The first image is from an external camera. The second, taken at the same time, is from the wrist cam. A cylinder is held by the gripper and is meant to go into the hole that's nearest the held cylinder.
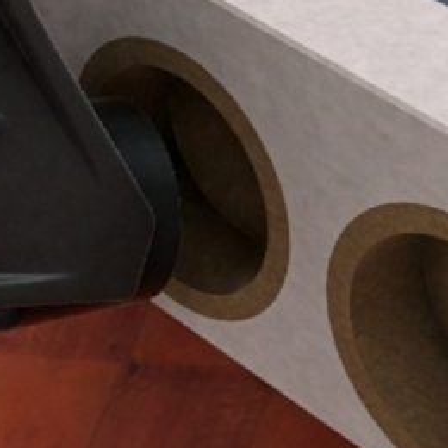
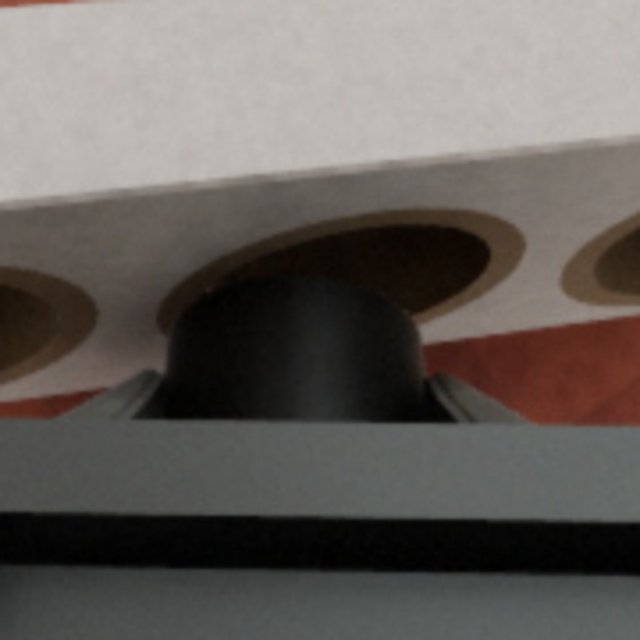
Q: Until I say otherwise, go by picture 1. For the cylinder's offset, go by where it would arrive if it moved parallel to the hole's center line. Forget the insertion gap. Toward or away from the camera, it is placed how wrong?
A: Too far away from the camera

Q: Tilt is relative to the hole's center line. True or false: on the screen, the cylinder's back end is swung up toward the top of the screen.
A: True

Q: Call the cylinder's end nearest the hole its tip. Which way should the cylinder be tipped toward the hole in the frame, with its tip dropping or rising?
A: rising

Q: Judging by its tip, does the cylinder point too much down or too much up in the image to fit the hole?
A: down
